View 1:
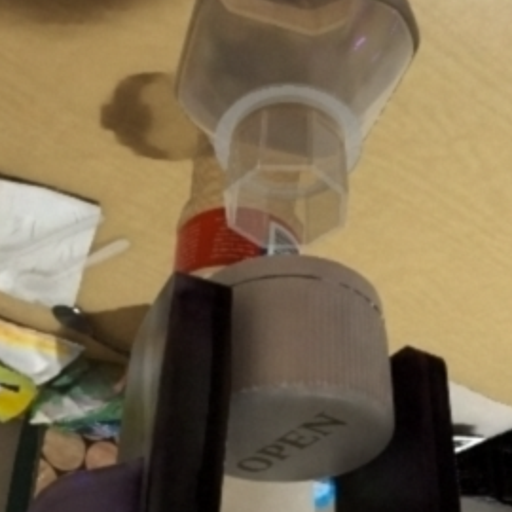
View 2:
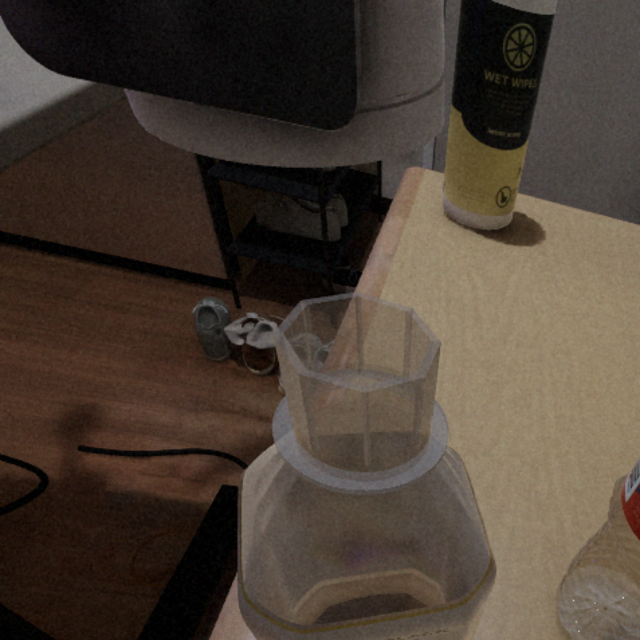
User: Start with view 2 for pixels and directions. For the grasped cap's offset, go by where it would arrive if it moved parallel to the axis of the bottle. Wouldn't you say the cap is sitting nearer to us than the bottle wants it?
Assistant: Yes
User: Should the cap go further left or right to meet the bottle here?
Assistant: right
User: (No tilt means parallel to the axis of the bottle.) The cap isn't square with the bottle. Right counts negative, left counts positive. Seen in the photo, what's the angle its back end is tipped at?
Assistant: 6°
